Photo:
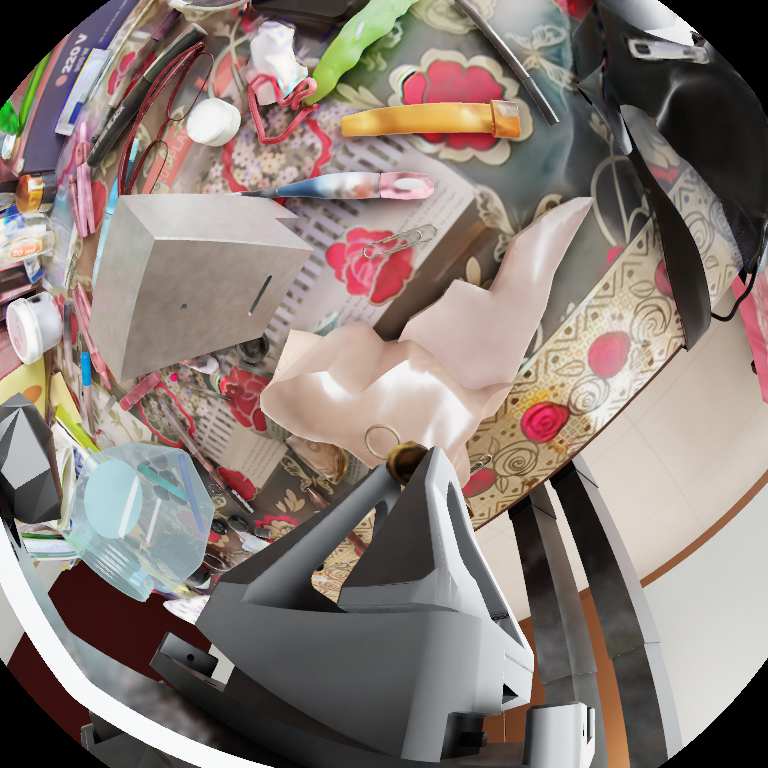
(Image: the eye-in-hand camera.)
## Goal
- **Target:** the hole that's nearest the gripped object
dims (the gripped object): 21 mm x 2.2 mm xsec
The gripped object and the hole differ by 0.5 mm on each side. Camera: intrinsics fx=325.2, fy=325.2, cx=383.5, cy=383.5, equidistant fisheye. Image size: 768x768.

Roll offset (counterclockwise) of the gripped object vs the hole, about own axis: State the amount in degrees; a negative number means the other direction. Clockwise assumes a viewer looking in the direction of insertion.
0
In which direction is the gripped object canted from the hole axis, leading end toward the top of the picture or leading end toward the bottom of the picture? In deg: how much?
Down, 1°
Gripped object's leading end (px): (368, 429)
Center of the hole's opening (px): (259, 296)
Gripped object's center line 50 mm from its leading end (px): (463, 509)
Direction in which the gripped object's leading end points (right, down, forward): [-0.76, -0.65, 0.09]
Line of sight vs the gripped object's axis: 88°
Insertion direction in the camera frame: [-0.74, -0.67, 0.04]
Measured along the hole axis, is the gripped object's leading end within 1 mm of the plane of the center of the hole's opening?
No
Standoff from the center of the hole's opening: 72.1 mm
